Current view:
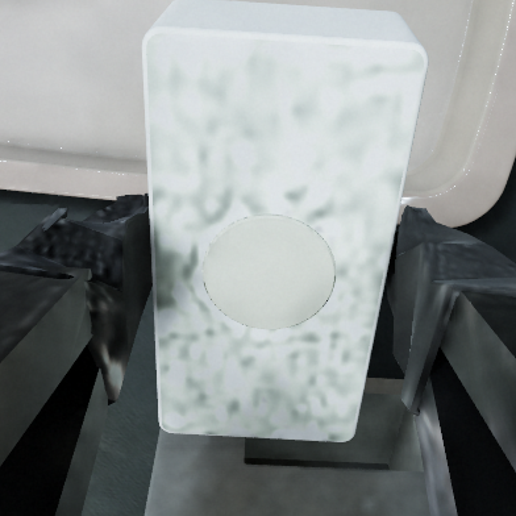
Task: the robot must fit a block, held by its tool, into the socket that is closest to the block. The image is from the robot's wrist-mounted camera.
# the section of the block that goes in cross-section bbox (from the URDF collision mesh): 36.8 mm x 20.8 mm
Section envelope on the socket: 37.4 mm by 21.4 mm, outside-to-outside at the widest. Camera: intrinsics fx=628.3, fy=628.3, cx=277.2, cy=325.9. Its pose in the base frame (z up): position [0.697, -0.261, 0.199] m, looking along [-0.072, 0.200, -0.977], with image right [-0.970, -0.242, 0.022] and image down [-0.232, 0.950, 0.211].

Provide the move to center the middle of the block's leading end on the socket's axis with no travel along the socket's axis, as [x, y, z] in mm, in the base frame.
[-15.8, -4.4, -2.8]

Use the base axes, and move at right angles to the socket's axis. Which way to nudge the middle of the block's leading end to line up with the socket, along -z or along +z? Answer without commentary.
-z

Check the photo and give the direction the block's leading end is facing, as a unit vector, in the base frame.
[-0.17, 0.89, -0.41]

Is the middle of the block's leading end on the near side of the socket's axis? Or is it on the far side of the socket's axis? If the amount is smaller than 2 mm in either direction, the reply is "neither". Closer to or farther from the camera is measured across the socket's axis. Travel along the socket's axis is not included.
near side

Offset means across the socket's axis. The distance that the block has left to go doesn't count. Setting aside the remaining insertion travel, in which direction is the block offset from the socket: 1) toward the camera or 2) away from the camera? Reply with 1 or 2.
1

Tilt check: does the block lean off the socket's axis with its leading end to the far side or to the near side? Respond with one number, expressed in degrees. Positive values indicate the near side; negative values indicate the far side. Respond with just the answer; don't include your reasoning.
4

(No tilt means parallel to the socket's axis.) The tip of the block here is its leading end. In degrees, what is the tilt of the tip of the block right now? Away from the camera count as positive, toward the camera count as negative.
-4°

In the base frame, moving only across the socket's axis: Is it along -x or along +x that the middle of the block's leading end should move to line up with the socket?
-x

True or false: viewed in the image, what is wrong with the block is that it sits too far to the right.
False

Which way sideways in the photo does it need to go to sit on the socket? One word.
right

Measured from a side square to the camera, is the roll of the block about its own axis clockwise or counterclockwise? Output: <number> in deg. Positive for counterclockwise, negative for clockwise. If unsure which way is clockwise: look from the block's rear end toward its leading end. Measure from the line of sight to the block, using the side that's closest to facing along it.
0

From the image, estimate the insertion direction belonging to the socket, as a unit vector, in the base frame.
[-0.15, 0.86, -0.48]

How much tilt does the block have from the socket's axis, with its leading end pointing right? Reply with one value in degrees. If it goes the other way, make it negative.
1
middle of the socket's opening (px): (332, 427)
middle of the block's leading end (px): (258, 401)
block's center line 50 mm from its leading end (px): (272, 163)
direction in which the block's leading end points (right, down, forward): [-0.06, 0.80, 0.60]
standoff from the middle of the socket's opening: 11 mm
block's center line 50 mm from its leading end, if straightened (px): (275, 174)
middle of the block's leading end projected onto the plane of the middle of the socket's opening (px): (256, 434)
